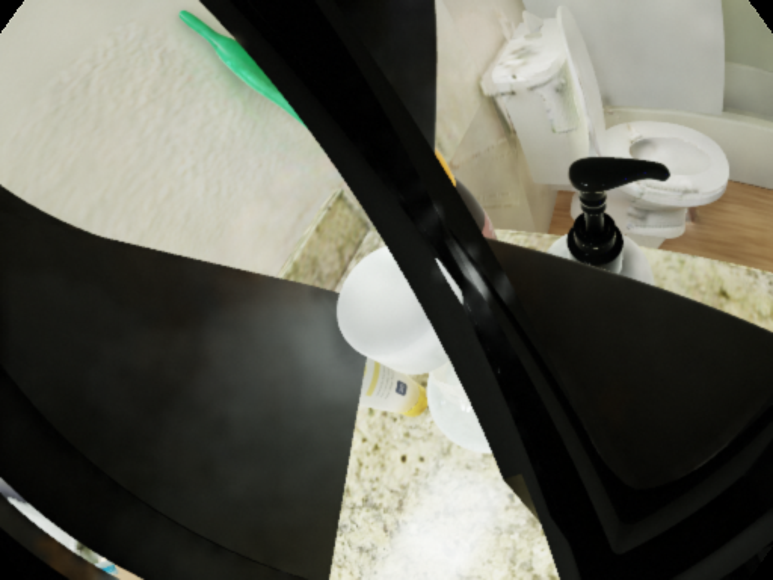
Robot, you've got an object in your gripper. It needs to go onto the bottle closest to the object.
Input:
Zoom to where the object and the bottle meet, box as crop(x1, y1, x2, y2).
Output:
crop(320, 220, 510, 410)
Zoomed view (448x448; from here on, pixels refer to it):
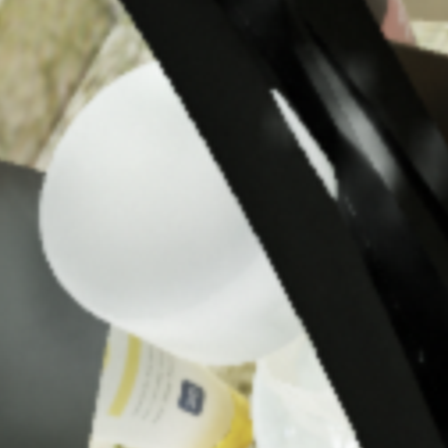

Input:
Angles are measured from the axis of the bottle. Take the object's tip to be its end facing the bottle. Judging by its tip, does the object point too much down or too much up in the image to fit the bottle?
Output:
up

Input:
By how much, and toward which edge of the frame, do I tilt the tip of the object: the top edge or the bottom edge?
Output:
7° toward the bottom edge

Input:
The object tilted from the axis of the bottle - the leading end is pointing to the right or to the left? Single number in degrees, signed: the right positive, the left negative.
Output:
-2

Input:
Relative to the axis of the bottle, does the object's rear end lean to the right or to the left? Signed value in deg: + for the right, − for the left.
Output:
2
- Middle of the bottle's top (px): [318, 326]
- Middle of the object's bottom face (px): [231, 242]
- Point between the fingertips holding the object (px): [178, 160]
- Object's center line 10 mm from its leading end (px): [194, 210]
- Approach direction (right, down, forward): [0.51, 0.50, 0.70]
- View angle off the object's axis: 31°
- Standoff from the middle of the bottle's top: 0.0310 m
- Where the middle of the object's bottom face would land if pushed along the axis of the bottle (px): [321, 329]
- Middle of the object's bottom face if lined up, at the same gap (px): [228, 239]
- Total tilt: 7°
